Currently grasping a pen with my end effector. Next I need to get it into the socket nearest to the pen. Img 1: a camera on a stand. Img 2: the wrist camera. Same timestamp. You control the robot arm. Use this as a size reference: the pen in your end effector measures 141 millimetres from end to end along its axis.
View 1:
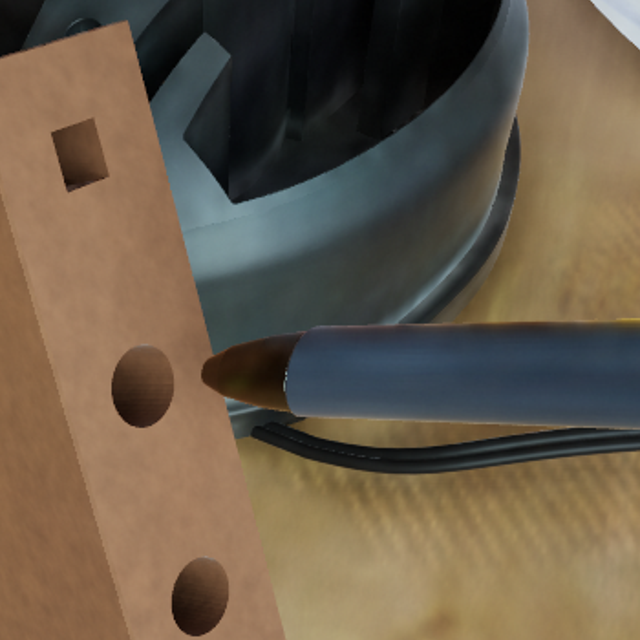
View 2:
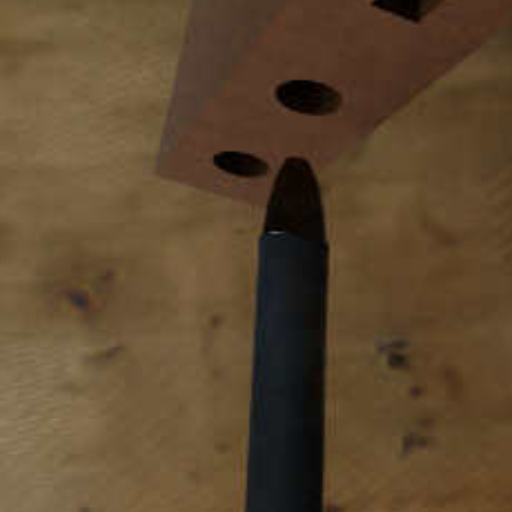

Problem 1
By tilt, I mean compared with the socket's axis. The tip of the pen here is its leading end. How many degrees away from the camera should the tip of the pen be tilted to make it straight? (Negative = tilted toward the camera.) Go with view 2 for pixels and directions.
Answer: 7°

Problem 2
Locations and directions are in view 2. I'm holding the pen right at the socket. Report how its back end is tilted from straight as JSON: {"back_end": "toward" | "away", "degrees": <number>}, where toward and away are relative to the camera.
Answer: {"back_end": "away", "degrees": 7}

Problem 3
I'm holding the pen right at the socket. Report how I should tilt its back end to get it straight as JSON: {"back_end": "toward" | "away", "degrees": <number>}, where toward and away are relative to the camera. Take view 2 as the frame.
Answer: {"back_end": "toward", "degrees": 7}

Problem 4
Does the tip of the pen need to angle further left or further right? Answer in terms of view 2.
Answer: Further right

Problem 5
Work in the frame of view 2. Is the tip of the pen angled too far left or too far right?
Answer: Too far left

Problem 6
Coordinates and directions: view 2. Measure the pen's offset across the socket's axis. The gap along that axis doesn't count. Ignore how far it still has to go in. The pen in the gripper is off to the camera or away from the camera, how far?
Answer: To the camera, 2.4 mm.

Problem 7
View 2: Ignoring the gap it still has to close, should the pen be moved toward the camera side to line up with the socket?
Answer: No
